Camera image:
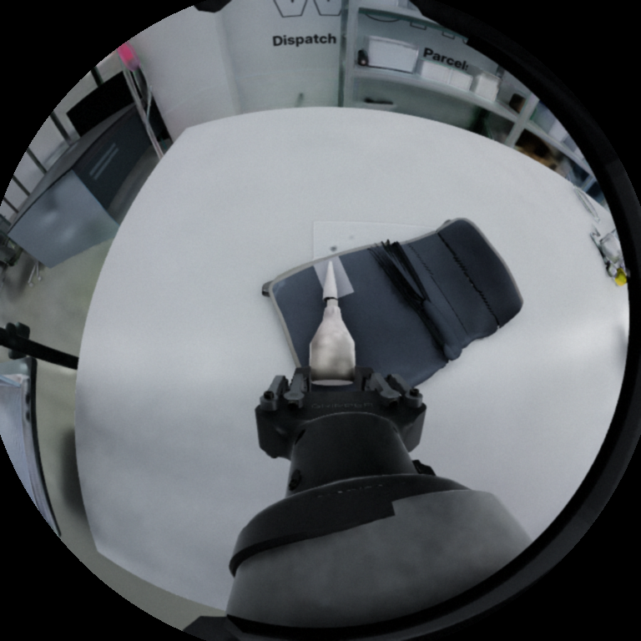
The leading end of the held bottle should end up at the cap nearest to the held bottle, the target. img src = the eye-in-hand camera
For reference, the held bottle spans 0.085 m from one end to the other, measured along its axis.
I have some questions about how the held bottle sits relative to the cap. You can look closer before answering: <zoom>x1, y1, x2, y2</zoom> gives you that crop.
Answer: <zoom>270, 260, 370, 360</zoom>
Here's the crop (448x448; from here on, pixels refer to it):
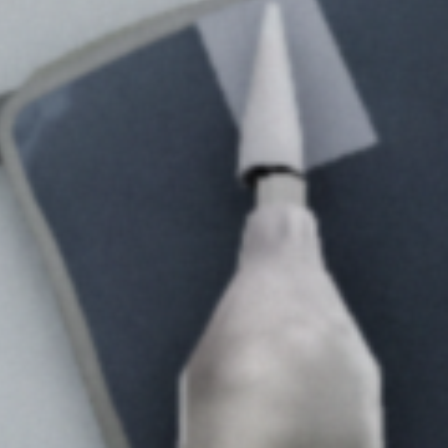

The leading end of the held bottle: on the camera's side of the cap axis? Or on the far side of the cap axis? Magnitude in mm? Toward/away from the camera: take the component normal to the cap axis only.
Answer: camera's side, 1.8 mm

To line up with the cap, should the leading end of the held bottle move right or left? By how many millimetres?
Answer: left, 2.4 mm

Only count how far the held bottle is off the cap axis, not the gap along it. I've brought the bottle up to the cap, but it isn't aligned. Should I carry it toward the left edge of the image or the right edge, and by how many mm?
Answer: The left edge, 2.4 mm

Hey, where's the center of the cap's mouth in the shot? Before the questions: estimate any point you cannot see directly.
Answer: (270, 179)

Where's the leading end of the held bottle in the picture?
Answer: (280, 185)

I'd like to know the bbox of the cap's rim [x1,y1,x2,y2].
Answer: [242, 166, 298, 191]

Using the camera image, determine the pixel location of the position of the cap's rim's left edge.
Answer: (242, 179)

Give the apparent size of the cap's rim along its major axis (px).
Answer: 56 px

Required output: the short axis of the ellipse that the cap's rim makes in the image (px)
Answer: 26 px

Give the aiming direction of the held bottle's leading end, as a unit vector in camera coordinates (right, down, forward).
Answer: [0.02, -0.92, 0.39]

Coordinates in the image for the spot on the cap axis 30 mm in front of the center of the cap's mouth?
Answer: (269, 297)

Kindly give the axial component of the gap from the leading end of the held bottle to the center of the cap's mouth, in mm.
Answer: 2.5 mm

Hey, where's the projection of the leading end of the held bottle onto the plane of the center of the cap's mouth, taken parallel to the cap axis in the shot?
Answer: (281, 175)
